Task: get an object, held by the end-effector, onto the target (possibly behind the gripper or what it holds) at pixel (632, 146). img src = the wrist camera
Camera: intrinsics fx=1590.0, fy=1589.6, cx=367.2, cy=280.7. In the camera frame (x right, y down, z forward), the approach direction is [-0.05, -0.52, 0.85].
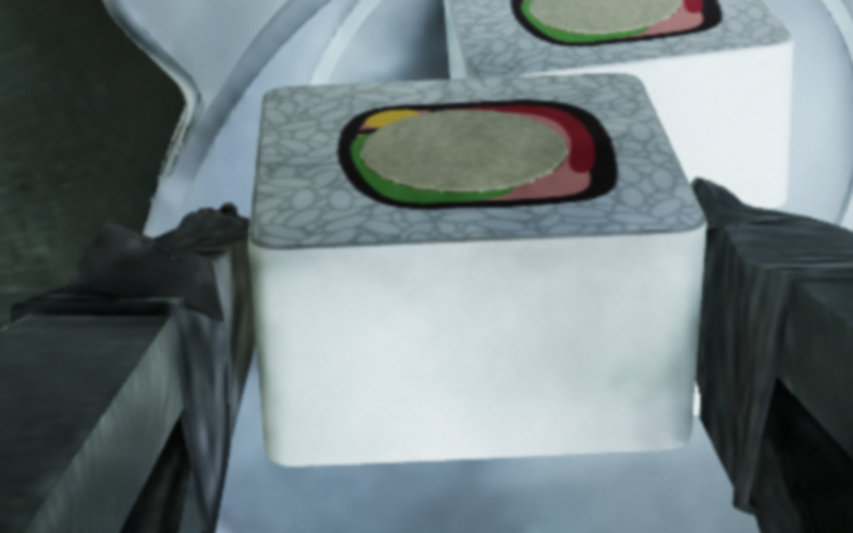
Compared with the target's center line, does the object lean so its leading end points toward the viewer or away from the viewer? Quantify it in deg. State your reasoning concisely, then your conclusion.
If it were straight, the object would be seen about 29° from end-on
It's seen about 25° from end-on
Its rear end leans 29 - 25 = 4° toward the viewer, so its leading end points away from the viewer
So: away, 4°

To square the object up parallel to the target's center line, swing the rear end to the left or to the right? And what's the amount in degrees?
right, 1°
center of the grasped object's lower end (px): [445, 195]
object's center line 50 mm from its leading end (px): [483, 434]
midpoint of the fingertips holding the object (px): [461, 237]
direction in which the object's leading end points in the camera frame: [-0.02, -0.46, 0.89]
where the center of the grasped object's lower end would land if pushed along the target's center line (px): [442, 181]
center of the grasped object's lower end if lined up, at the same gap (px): [639, 160]
